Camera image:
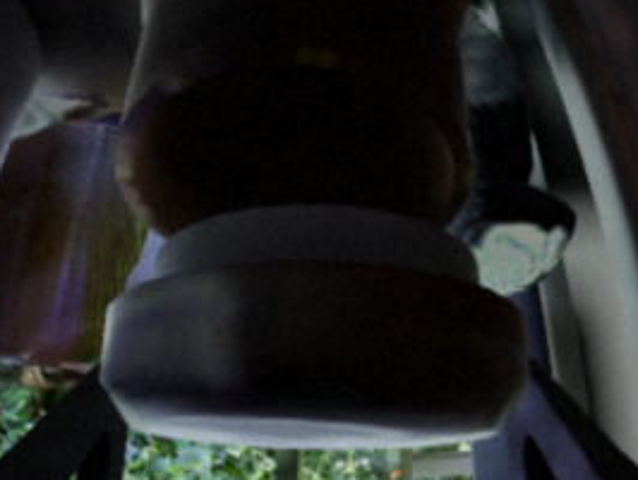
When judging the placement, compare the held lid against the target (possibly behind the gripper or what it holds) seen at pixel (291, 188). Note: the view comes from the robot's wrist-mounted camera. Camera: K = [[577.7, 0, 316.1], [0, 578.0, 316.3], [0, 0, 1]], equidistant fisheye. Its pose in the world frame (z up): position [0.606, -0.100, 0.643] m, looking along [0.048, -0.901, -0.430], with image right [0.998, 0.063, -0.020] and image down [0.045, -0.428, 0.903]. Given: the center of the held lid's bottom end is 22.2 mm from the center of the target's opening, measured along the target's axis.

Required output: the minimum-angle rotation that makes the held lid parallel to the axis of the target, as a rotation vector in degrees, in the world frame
[-9, -1, 0]
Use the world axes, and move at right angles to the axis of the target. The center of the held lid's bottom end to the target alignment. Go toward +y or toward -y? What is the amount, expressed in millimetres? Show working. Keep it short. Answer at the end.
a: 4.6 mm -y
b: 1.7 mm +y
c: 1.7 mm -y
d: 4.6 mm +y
Move to the right ≈ -5.9 mm, along [1.00, 0.02, 0.00]
Move away from the viewer ≈ -1.8 mm, along [0.02, -1.00, 0.00]
y: -5.9 × 0.02 + -1.8 × -1.0 = 1.7 mm
Answer: b
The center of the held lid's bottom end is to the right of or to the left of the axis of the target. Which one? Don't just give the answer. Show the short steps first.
Leading end at (316, 280), target at (291, 188)
Gap along the axis ≈ 22.2 mm
Pushed straight in, it lands at (318, 194)
Its miss has a component of 26.5 px to the right
Scale that way ≈ 4.48 px/mm
Offset = 26.5 / 4.48 = 5.9 mm
Answer: right
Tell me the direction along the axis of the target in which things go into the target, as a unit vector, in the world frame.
[0.00, 0.00, -1.00]
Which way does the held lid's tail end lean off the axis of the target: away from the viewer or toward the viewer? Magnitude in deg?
9 degrees away
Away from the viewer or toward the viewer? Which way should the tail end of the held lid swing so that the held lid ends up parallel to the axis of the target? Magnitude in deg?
9 degrees toward
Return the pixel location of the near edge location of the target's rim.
(293, 62)
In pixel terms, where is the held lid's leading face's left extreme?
(158, 276)
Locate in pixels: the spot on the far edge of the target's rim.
(291, 269)
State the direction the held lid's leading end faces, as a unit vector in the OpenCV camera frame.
[0.02, -0.96, 0.29]
